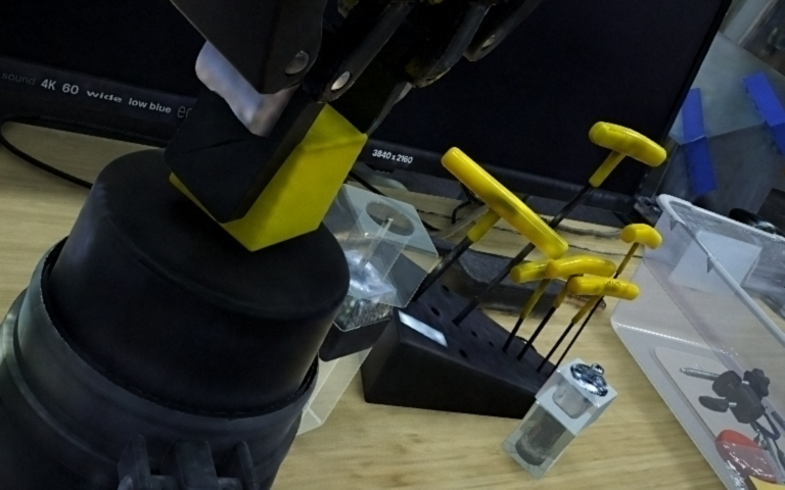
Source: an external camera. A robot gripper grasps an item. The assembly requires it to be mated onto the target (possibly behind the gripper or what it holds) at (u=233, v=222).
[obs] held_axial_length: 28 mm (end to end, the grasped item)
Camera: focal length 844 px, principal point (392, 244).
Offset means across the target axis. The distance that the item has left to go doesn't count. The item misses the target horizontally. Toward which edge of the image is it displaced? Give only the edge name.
right
